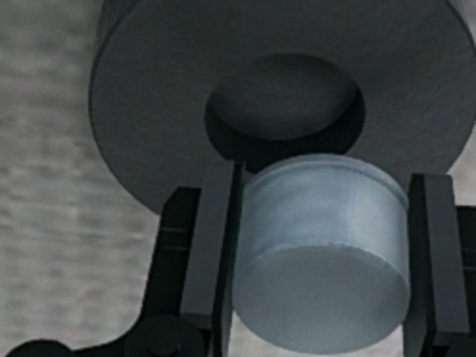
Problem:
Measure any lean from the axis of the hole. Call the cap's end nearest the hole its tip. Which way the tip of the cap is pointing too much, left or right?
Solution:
It points too much to the right.

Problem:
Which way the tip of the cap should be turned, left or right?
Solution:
It should be turned to the left.

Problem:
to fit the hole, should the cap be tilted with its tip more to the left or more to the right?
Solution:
left

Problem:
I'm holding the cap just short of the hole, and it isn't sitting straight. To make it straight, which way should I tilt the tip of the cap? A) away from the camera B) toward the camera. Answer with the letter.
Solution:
B

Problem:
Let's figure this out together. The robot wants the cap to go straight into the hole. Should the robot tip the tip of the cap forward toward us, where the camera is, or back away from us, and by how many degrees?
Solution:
Forward toward us, 1.9 degrees.

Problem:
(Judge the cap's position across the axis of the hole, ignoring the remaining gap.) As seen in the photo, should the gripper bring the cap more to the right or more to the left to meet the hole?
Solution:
It should bring it more to the left.
